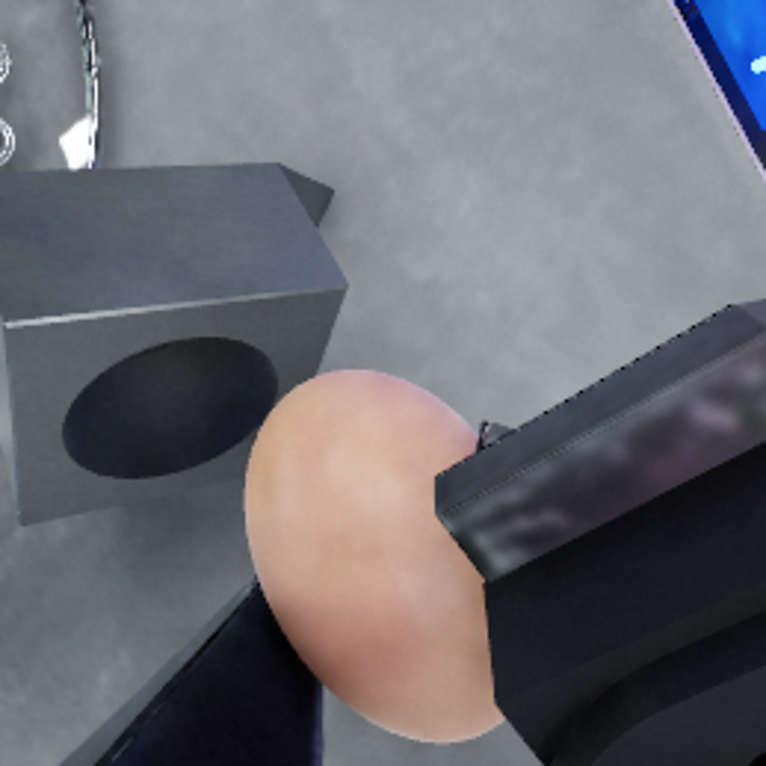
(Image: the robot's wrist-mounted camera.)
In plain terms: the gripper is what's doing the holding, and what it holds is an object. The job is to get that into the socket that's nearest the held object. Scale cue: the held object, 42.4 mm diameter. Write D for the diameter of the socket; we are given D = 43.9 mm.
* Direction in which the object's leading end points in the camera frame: [-0.43, -0.83, 0.35]

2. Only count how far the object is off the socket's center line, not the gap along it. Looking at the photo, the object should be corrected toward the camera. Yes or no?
No

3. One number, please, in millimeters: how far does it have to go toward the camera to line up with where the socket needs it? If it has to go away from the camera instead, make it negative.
-18.1 mm

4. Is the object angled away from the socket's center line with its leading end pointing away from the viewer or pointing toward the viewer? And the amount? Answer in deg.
Toward, 11°

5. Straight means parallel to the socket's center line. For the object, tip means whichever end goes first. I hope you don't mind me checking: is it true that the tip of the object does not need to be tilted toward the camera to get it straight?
Yes
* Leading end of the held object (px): [310, 386]
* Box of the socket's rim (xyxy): [61, 337, 278, 478]
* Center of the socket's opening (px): [175, 413]
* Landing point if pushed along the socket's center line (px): [272, 311]
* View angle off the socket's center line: 55°
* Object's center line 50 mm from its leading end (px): [451, 663]
